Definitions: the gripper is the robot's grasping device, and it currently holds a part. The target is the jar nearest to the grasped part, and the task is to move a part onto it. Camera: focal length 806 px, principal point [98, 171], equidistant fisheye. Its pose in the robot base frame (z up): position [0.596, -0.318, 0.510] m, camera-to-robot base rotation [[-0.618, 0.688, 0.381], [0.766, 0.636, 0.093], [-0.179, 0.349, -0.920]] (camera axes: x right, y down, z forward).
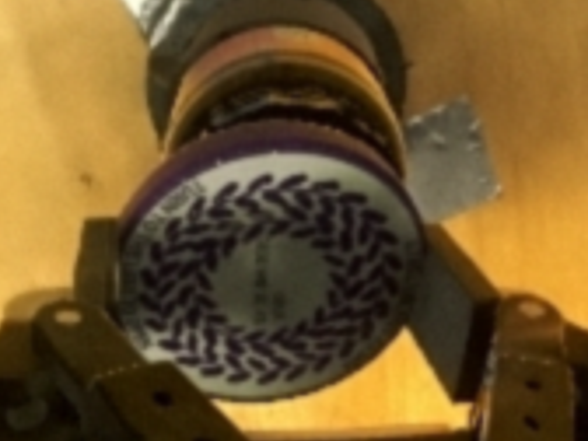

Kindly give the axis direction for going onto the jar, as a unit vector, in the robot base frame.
[0.00, 0.00, -1.00]
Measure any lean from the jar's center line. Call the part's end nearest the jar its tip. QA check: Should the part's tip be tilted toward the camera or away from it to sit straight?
The tip should be tilted 10° away from the camera.
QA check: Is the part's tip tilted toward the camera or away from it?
The tip is tilted 10° toward the camera.
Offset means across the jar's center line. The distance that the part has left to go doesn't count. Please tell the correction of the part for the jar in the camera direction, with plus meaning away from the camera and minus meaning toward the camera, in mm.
+4.6 mm
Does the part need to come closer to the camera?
No.
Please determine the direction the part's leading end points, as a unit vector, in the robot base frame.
[-0.02, -0.21, -0.98]
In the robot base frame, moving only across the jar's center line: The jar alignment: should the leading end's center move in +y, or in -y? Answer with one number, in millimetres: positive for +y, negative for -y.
7.3
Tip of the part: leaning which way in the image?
Left
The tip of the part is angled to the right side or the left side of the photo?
It is angled to the left side.
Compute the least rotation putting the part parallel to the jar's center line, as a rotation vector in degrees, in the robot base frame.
[12, -1, 0]
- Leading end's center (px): [265, 261]
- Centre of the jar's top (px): [288, 219]
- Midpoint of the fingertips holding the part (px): [259, 254]
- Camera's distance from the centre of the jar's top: 20.1 cm
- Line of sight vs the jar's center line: 24°
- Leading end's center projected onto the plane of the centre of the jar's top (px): [264, 203]
